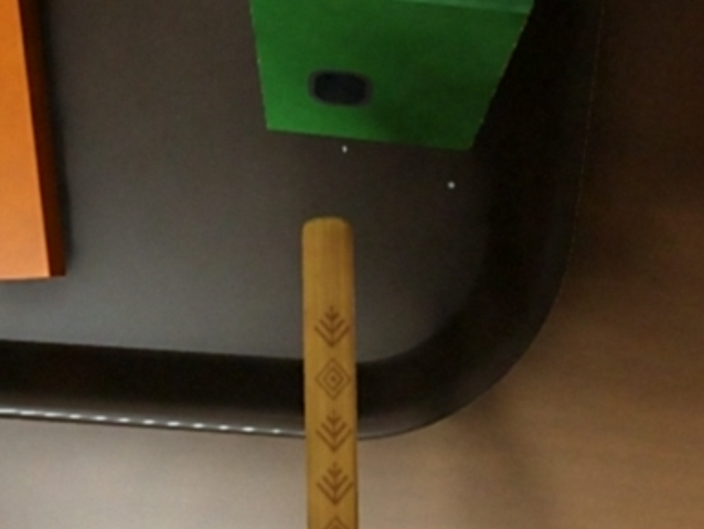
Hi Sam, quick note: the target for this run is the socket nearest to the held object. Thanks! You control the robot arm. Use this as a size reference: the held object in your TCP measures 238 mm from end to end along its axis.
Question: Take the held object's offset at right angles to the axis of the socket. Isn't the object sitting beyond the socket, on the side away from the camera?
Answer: No
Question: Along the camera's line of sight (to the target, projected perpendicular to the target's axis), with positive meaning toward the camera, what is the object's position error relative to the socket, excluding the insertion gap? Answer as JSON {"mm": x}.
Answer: {"mm": 2.9}
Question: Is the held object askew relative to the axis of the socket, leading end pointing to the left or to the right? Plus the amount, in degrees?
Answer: Left, 7°
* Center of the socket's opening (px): (340, 89)
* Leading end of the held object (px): (327, 224)
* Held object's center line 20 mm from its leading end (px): (329, 365)
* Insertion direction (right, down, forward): [0.10, -0.99, 0.09]
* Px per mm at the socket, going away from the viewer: 3.8
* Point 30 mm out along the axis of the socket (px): (318, 288)
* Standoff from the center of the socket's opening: 21.5 mm
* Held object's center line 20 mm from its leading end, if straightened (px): (312, 365)
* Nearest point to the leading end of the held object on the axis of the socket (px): (325, 231)
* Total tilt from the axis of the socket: 7°
